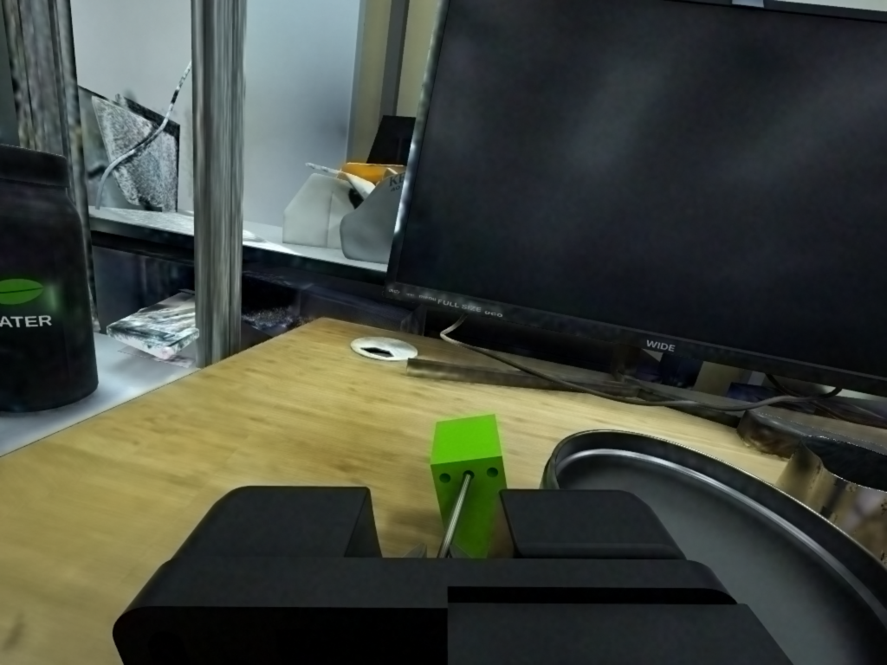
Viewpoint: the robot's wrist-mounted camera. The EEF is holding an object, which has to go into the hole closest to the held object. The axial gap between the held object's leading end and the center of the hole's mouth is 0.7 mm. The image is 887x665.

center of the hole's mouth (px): [468, 475]
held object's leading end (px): [467, 475]
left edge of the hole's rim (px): [462, 475]
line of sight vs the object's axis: 55 degrees
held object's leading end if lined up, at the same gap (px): [468, 476]
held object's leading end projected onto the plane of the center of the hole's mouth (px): [467, 474]
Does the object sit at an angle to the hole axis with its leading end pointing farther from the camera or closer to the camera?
closer
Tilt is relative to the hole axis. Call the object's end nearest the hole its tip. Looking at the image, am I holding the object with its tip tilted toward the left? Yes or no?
No
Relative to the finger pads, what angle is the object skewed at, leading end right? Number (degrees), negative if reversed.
18
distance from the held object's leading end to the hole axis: 0.4 mm
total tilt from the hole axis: 23 degrees
